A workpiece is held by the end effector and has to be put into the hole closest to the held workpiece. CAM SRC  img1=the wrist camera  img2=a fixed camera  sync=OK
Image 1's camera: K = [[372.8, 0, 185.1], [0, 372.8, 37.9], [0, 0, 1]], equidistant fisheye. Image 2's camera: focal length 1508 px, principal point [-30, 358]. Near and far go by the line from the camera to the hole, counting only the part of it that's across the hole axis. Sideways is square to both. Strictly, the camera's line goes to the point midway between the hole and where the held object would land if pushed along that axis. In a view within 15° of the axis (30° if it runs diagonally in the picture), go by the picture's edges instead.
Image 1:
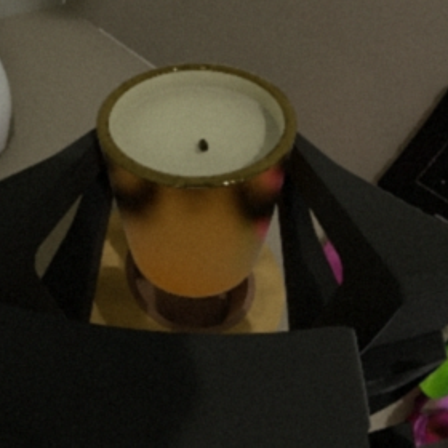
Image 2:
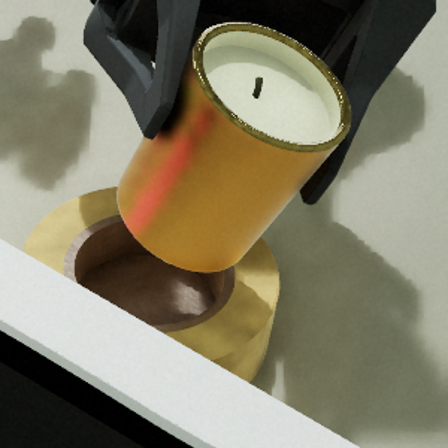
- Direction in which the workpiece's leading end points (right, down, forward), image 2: [-0.34, 0.57, 0.75]
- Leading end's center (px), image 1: [196, 243]
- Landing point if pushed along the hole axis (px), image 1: [175, 271]
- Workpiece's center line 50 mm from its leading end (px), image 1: [196, 146]
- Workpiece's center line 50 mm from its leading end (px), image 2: [253, 112]
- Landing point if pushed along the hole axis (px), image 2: [172, 272]
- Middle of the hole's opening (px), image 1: [193, 273]
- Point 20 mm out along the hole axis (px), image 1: [211, 252]
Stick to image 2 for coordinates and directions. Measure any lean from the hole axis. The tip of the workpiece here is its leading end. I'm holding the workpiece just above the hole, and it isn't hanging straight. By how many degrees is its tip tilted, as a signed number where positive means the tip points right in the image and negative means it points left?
-20°
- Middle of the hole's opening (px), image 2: [149, 270]
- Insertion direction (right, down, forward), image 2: [0.00, 0.67, 0.74]
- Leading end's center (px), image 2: [180, 218]
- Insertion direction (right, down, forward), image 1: [-0.33, 0.84, 0.43]
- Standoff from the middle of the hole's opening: 24.5 mm
